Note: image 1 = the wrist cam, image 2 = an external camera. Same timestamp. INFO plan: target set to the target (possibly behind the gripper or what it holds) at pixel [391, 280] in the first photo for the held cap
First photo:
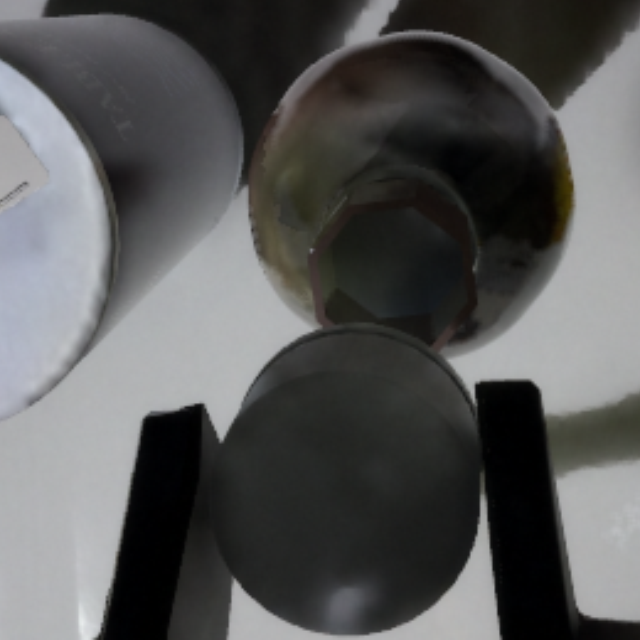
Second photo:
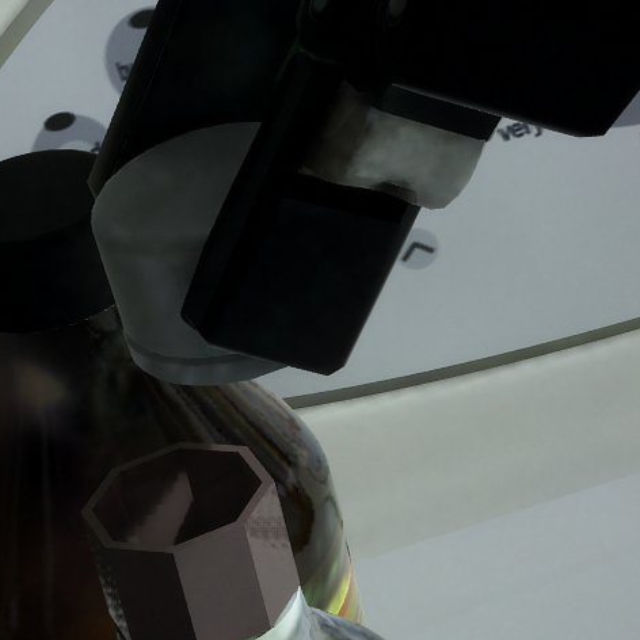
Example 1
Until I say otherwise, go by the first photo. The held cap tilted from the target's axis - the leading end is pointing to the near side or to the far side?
far side
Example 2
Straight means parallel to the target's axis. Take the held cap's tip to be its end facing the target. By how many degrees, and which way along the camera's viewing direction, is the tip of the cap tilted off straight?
4° away from the camera
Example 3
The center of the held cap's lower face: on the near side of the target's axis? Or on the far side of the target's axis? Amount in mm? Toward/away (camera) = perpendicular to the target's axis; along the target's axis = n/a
far side, 14.5 mm
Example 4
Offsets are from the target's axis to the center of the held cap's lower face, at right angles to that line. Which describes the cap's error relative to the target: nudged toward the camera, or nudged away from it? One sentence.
It's nudged away from the camera.
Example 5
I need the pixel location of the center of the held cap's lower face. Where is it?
(359, 442)
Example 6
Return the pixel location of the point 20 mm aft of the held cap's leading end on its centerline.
(344, 509)
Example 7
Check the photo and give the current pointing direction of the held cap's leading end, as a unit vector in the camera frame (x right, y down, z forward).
[0.08, -0.10, 0.99]
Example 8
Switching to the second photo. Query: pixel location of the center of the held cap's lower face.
(246, 315)
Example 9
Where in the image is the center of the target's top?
(176, 495)
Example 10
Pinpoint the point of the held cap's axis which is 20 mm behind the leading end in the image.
(203, 183)
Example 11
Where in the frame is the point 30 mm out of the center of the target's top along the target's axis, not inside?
(125, 303)
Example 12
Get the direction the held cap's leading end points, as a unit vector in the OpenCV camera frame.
[0.30, 0.81, 0.51]
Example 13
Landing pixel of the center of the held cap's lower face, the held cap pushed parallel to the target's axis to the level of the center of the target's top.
(286, 473)
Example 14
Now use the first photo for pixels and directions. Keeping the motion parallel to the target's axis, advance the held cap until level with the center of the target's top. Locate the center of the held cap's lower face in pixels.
(373, 374)
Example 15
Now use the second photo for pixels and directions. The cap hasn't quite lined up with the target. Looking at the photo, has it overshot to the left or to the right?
It has overshot to the right.
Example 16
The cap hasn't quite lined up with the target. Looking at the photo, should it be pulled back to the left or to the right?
It should be pulled back to the left.
